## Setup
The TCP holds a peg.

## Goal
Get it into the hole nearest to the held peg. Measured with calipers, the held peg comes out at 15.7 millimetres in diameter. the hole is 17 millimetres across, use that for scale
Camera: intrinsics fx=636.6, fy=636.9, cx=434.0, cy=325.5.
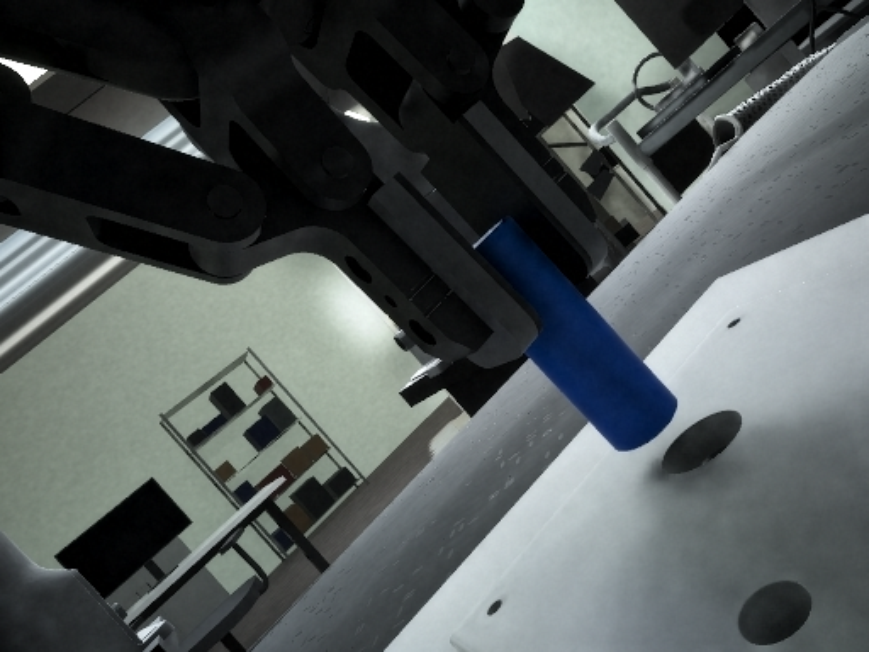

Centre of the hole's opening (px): (700, 440)
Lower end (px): (645, 424)
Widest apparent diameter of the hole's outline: 93 px
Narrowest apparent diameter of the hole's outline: 38 px
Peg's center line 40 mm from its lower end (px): (509, 277)
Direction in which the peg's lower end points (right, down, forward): [0.69, 0.72, 0.09]
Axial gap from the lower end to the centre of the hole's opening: 7 mm
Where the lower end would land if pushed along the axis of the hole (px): (668, 449)
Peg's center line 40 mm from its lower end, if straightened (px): (513, 272)

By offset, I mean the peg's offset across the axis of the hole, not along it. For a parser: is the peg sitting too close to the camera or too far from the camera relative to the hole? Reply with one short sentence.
It is too far from the camera.

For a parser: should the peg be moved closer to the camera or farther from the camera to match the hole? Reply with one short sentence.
It should be moved closer to the camera.

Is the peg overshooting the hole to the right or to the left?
left

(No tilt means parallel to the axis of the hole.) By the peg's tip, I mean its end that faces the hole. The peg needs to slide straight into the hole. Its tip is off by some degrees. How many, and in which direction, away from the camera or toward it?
4.2 degrees, away from the camera.

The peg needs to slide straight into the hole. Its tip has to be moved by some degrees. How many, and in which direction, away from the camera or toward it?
4.2 degrees, toward the camera.
